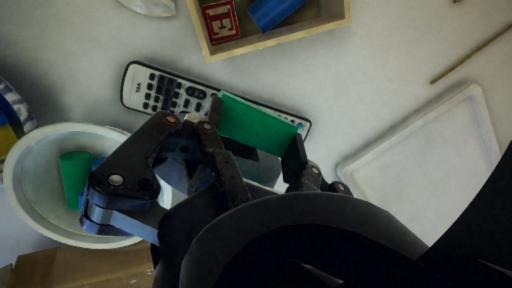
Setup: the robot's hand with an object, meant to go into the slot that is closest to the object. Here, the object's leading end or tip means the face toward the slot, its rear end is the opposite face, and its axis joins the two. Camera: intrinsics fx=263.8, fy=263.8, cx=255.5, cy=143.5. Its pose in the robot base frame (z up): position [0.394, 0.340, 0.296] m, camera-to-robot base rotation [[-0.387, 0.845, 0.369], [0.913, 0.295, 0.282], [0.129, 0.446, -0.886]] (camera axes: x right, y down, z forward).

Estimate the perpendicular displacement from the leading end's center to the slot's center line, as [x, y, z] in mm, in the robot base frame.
[0.3, -13.9, -12.0]

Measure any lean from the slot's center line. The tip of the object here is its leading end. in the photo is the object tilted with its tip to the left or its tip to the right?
left

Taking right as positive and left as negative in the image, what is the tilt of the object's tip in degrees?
-3.5°

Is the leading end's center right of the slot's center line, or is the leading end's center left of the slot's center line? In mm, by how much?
Right, 16 mm

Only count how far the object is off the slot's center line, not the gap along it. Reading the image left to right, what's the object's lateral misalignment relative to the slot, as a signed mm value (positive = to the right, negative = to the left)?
+16 mm

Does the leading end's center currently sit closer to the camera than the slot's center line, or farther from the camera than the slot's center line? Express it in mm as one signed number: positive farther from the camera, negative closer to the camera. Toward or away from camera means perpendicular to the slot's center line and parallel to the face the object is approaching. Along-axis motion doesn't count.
-9

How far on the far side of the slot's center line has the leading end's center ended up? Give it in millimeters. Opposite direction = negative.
-9

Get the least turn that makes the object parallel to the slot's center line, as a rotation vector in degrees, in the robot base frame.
[0, 9, 5]

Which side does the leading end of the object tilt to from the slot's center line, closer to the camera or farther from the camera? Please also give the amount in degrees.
Closer, 9.5°

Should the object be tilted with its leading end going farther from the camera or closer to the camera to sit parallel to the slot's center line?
Farther

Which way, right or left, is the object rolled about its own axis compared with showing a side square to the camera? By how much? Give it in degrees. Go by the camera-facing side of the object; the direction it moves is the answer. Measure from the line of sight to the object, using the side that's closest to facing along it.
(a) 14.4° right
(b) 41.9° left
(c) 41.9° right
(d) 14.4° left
a
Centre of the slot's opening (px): (221, 143)
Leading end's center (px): (244, 140)
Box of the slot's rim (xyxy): [179, 124, 260, 162]
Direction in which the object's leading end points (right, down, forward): [-0.43, 0.88, 0.21]
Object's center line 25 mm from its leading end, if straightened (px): (256, 110)
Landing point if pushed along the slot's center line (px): (238, 154)
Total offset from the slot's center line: 18 mm
